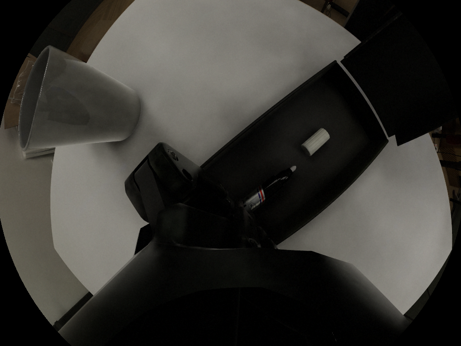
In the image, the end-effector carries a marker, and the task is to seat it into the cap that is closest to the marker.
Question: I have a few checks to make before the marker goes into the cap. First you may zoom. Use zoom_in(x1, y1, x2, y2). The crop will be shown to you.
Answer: zoom_in(220, 100, 320, 200)
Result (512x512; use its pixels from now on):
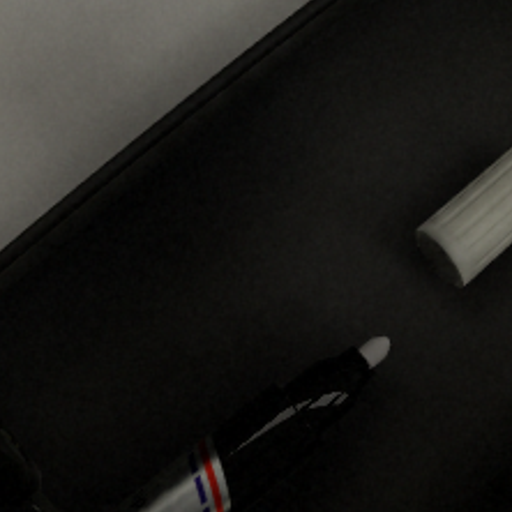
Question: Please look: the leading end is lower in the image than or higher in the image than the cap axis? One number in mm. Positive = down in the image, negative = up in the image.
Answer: 5.0
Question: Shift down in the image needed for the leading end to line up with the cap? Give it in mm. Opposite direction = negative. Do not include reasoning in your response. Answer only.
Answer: -5.0
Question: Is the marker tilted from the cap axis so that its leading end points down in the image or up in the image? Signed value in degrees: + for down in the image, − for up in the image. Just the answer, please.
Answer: 0
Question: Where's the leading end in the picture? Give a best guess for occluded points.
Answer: x=388, y=338
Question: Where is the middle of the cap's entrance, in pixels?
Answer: x=437, y=259
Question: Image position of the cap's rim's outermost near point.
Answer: x=443, y=253
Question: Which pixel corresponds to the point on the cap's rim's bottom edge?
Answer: x=457, y=284
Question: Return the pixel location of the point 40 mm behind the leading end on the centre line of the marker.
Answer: x=217, y=480
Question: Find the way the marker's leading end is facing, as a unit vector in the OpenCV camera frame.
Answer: [0.75, -0.63, -0.18]
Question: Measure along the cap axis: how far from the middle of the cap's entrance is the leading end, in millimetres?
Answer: 17.0 mm
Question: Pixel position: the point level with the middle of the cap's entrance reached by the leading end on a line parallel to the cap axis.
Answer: x=457, y=279
